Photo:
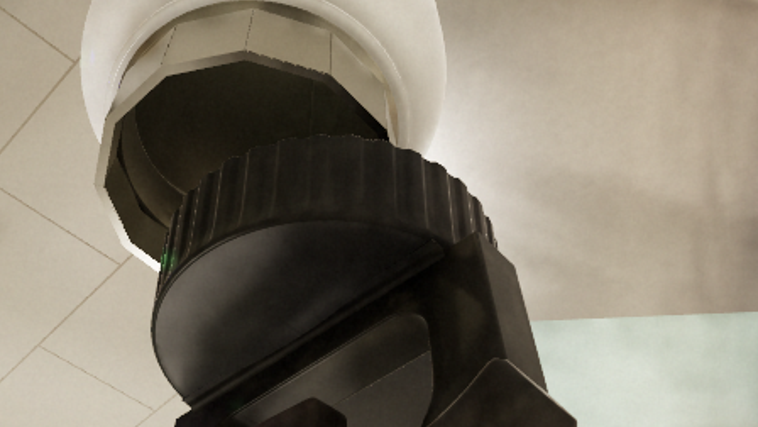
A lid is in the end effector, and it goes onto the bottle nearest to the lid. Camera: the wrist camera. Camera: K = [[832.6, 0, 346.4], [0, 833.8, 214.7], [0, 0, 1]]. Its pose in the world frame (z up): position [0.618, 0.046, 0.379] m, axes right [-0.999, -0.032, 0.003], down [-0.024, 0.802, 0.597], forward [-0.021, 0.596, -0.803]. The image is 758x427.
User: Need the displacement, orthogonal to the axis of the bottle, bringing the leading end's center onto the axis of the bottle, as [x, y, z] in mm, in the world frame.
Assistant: [17.5, -14.3, 0.0]
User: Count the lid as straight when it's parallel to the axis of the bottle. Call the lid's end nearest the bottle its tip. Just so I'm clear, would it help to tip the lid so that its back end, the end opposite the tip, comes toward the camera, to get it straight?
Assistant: Yes
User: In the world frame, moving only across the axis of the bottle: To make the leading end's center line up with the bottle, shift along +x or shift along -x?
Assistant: +x
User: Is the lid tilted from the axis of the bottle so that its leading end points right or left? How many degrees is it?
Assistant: 1° left
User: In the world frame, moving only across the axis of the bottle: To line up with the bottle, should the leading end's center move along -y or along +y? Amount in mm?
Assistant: 14 mm -y
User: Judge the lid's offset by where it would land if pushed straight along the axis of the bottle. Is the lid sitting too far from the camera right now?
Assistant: Yes
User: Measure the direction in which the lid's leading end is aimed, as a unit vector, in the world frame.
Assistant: [0.01, -0.07, -1.00]
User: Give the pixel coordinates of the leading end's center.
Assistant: [332, 268]
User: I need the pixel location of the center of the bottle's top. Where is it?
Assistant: [248, 190]
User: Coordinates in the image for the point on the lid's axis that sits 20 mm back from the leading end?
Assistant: [331, 342]
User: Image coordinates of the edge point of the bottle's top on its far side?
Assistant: [243, 303]
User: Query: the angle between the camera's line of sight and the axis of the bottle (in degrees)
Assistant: 35
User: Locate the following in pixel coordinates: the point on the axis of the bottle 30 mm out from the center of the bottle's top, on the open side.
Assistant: [232, 288]
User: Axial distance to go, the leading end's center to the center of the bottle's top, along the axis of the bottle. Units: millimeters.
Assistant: 7 mm
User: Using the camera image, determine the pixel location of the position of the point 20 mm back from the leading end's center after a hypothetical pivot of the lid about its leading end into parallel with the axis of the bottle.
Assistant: [330, 337]
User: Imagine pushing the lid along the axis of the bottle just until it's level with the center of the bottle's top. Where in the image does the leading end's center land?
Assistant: [332, 247]
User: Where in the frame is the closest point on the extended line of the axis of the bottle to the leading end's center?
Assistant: [245, 211]
